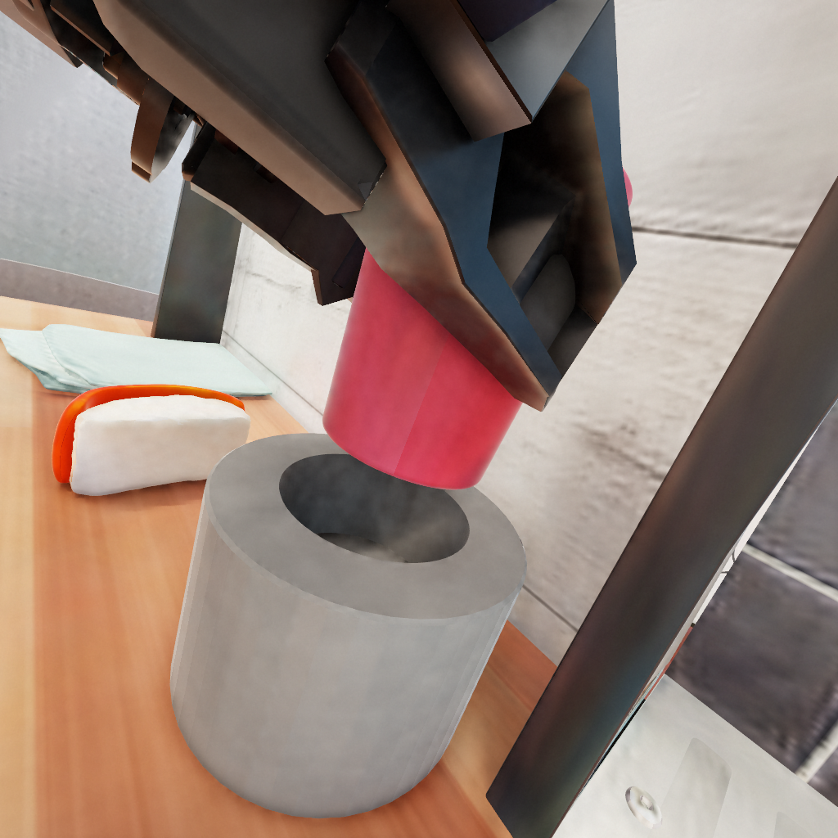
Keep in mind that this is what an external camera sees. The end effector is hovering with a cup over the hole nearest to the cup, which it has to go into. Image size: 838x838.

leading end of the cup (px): [401, 448]
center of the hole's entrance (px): [378, 498]
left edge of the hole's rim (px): [286, 468]
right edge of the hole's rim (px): [469, 527]
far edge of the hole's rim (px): [390, 463]
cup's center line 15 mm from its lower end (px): [428, 380]
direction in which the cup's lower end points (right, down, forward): [-0.36, 0.91, 0.22]
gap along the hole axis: 12.8 mm
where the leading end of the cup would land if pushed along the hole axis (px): [384, 502]
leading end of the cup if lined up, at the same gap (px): [395, 444]
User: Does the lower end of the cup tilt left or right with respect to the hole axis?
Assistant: left
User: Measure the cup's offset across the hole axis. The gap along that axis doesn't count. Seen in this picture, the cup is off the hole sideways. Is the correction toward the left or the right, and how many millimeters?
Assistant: Toward the left, 1.4 mm
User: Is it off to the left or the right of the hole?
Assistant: right
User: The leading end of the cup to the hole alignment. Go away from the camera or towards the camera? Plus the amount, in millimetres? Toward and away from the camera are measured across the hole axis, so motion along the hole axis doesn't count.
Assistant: 1.2 mm away
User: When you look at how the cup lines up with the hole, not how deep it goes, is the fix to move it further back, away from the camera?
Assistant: Yes
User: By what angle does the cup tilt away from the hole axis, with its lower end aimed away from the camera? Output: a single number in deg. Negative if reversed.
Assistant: -2
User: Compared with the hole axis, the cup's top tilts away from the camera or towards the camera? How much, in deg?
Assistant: 2 degrees away
